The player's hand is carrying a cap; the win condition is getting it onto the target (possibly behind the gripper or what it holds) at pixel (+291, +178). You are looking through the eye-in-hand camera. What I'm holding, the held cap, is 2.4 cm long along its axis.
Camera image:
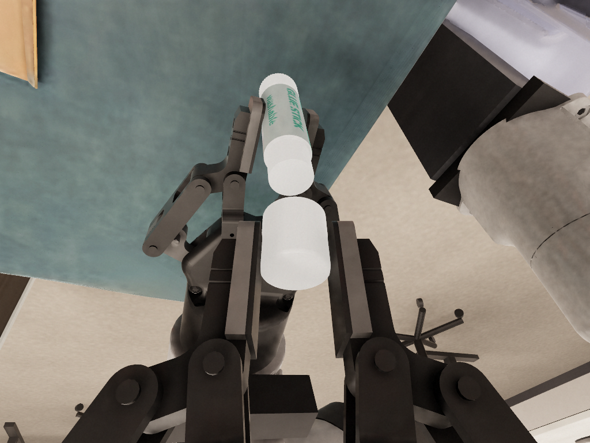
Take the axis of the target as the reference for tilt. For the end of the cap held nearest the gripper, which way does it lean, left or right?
left
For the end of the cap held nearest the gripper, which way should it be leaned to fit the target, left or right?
right
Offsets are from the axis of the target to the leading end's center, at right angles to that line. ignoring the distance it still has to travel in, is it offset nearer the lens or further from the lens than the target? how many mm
nearer the lens, 3.9 mm
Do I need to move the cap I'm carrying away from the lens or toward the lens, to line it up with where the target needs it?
I need to move it away from the lens.
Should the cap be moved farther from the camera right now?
Yes
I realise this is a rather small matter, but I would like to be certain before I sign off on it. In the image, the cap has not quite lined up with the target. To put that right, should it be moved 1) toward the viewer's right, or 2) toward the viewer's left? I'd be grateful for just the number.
1
